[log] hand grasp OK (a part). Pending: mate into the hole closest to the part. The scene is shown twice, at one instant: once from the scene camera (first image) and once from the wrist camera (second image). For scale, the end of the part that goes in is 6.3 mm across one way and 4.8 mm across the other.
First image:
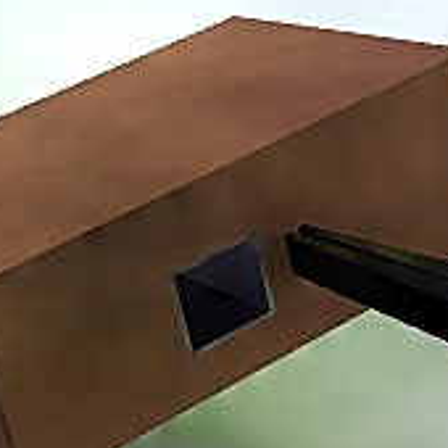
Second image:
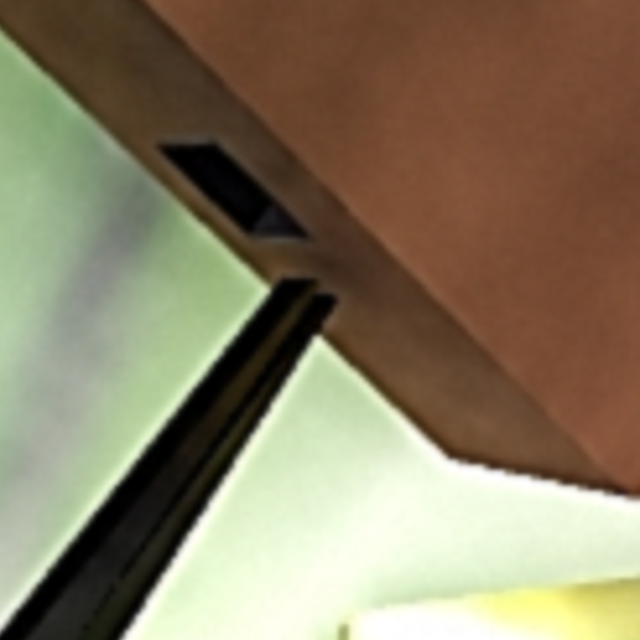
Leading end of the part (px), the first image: [298, 249]
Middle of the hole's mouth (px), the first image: [223, 294]
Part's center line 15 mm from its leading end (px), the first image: [393, 281]
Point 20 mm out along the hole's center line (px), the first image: [344, 344]
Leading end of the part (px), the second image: [310, 287]
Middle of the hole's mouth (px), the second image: [233, 191]
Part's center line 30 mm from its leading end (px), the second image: [86, 602]
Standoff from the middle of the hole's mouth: 2 mm
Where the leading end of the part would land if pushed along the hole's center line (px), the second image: [323, 270]
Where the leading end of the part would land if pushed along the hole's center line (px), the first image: [288, 245]
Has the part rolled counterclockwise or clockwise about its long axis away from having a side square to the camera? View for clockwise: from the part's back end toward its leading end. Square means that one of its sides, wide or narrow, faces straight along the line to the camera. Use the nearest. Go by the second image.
Clockwise
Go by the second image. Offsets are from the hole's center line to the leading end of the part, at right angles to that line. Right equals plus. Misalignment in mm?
9 mm
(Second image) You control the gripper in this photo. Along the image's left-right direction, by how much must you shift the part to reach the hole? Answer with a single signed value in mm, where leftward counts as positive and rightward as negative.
+9 mm
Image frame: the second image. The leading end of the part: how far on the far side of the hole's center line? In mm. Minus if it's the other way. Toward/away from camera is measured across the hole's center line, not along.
3
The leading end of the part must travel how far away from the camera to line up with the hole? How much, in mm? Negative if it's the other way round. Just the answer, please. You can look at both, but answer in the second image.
-3
